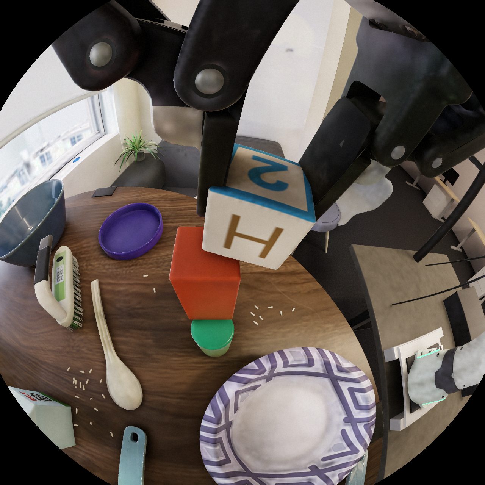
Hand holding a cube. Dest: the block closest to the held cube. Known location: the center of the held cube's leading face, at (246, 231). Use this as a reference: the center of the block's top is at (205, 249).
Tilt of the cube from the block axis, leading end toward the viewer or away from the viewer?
away

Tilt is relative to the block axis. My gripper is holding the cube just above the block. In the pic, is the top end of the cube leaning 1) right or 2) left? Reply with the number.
1

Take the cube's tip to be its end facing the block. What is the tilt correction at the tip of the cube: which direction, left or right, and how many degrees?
Right, 6.8°

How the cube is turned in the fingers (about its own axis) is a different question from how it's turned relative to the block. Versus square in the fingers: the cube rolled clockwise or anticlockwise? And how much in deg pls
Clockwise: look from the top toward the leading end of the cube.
clockwise, 13.4°

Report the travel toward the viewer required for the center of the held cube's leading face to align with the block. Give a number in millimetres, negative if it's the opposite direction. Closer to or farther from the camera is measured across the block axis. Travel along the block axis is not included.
+5.0

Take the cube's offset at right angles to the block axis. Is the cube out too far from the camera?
Yes

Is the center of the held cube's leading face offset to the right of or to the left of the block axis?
right

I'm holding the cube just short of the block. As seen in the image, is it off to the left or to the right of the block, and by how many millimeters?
To the right, 17.1 mm

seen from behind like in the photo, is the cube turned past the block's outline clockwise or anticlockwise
clockwise

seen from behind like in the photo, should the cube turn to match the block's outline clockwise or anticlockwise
anticlockwise

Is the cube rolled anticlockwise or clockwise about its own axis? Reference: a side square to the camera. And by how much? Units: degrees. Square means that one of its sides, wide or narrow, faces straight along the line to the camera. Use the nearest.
anticlockwise, 7.8°
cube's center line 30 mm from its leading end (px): (268, 174)
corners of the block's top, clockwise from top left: (177, 225), (237, 225), (241, 279), (167, 279)
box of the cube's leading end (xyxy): [201, 198, 280, 271]
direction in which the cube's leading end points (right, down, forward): [-0.22, 0.55, 0.80]
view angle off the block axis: 36.9°
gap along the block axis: 8.0 mm
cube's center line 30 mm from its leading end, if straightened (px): (257, 168)
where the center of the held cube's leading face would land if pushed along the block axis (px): (244, 243)
